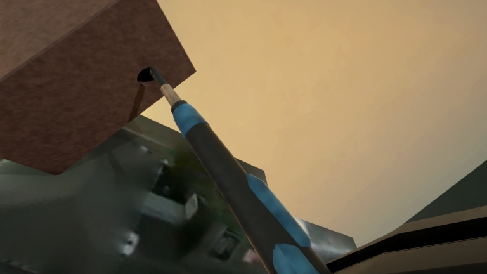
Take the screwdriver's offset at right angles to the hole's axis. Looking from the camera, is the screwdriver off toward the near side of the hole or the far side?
Near side
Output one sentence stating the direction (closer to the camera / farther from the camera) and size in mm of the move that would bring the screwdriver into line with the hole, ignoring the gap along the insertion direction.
Move it 5 mm farther from the camera.
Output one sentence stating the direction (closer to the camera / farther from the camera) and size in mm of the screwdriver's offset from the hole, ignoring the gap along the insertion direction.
The screwdriver is 5 mm closer to the camera.
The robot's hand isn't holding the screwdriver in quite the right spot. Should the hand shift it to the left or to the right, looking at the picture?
It should shift it to the left.
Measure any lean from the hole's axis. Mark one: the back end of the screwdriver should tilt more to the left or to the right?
right
